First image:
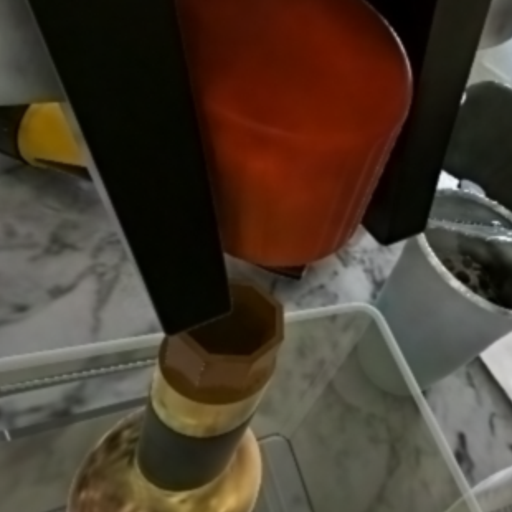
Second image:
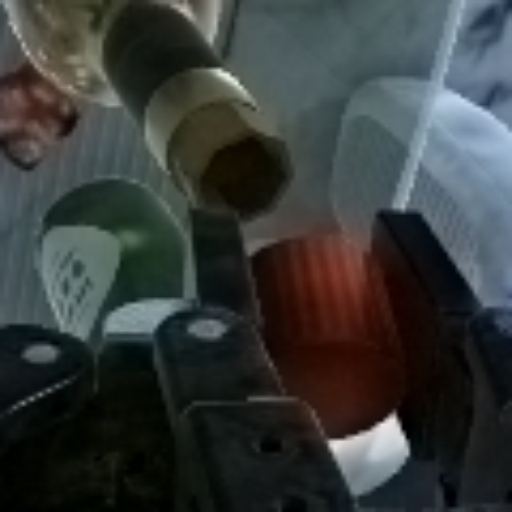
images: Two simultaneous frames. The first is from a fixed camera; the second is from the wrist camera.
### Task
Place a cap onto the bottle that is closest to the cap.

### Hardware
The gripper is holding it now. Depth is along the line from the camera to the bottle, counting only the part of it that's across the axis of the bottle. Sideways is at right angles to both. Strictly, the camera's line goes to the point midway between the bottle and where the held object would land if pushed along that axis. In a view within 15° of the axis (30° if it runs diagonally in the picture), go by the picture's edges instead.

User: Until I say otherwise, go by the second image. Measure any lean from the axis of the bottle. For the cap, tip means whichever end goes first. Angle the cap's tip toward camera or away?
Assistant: away
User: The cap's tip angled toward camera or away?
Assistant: toward
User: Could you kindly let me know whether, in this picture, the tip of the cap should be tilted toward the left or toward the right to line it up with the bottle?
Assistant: The tip should be tilted toward the left.
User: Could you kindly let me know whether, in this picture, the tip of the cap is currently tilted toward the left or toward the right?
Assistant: The tip is tilted toward the right.
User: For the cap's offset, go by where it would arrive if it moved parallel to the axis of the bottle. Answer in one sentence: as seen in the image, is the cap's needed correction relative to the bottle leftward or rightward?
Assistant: Its needed correction is rightward.
